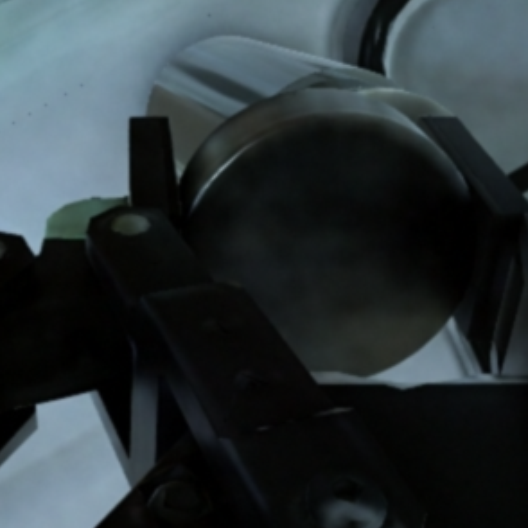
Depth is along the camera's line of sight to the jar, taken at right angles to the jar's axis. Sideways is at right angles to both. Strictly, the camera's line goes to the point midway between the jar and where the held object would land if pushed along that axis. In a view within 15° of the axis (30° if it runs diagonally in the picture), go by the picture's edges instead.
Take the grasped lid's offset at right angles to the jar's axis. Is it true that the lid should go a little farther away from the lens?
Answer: Yes
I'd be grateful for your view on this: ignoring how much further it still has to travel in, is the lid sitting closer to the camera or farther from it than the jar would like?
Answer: closer
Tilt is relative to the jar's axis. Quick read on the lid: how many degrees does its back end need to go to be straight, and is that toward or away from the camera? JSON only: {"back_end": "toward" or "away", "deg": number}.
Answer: {"back_end": "away", "deg": 5}
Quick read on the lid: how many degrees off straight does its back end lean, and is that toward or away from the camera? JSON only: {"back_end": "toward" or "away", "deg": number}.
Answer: {"back_end": "toward", "deg": 5}
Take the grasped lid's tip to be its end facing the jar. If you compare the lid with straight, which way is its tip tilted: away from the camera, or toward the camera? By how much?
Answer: Away from the camera, 5 degrees
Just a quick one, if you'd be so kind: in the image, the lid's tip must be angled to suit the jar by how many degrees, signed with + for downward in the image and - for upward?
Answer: +11°
